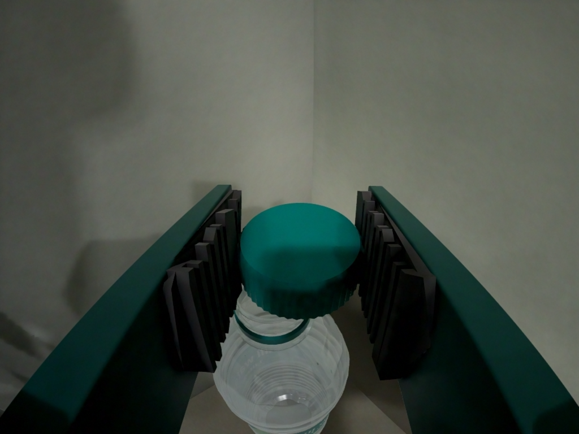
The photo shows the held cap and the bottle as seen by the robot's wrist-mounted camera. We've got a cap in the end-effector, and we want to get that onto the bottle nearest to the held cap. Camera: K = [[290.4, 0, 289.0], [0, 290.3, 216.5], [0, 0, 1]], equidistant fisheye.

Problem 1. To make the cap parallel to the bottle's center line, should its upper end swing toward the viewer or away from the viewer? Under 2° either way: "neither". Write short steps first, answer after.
If it were straight, the cap would be seen about 39° from end-on
It's seen about 42° from end-on
Its upper end leans 42 - 39 = 3° away from the viewer, so its lower end points toward the viewer
=> Toward
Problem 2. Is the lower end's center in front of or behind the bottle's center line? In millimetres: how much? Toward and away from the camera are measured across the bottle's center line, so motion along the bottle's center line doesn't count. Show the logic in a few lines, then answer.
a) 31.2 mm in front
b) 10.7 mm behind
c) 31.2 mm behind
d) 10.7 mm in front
Lower end at (300, 270), bottle at (270, 287)
Gap along the axis ≈ 21.9 mm
Pushed straight on, it lands at (299, 311)
Its miss has a component of 25.9 px toward the viewer
Scale that way ≈ 2.43 px/mm
Offset = 25.9 / 2.43 = 10.7 mm
=> d
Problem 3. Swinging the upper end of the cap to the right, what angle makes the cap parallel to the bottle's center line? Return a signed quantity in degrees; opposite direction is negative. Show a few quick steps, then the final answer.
Lower end at (300, 270)
10 mm back along its center line: (300, 243)
If it were straight, that would be at (300, 244)
The difference has a component of 0.4 px to the right
At about 4.05 px/mm, that's 0.4 / 4.05 = 0.1 mm
Its upper end leans asin(0.1 / 10) = 1° that way, so its lower end points to the left
=> -1
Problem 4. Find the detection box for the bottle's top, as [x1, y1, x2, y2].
[231, 258, 309, 322]
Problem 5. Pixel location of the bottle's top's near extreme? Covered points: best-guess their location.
(271, 322)
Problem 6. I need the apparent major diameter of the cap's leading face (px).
118 px
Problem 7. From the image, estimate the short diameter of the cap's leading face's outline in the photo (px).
88 px
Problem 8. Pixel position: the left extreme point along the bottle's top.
(230, 289)
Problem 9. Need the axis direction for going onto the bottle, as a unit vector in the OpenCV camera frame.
[0.02, 0.76, 0.65]
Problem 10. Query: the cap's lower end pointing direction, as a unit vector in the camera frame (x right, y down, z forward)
[0.02, 0.79, 0.61]
